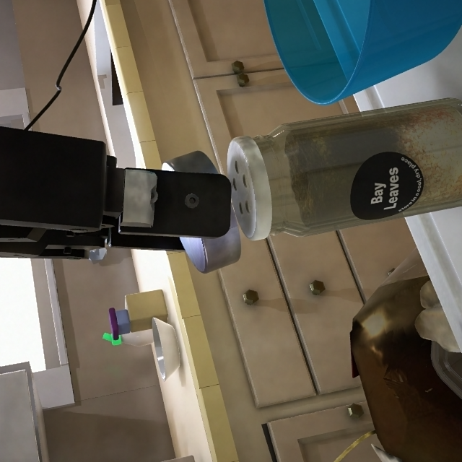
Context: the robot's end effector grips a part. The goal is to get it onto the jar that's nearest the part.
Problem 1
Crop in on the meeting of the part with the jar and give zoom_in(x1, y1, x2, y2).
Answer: zoom_in(110, 90, 350, 330)
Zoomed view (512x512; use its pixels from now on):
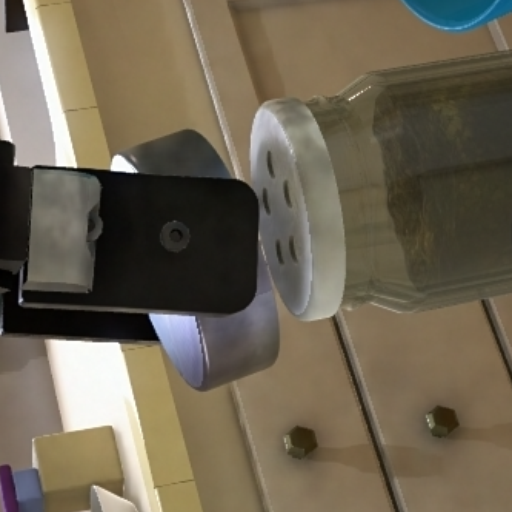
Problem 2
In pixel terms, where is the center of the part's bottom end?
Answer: (229, 247)
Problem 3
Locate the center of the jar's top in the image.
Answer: (279, 212)
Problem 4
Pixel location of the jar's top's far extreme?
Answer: (254, 217)
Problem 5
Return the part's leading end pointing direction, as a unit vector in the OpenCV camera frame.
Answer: [0.91, -0.33, 0.24]
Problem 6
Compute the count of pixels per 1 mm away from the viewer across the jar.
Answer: 1.4
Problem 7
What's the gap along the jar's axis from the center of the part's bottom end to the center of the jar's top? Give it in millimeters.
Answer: 8 mm
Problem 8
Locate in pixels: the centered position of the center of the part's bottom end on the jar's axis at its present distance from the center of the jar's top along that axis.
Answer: (236, 220)
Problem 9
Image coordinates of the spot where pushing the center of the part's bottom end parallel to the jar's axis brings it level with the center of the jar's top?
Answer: (271, 240)
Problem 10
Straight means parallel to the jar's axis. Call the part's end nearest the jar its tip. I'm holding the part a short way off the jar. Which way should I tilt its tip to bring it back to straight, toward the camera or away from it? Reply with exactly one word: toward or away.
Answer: toward
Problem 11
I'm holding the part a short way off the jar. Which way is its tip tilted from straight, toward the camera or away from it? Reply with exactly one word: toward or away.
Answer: away
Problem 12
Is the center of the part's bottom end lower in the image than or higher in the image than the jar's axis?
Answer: lower
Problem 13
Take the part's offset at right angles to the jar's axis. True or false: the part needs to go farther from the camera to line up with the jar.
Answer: False
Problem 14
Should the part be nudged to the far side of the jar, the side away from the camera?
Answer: No
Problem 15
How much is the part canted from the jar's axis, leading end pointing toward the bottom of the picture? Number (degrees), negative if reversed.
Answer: -9
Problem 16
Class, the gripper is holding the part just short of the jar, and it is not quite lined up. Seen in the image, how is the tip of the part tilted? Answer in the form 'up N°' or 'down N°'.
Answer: up 9°
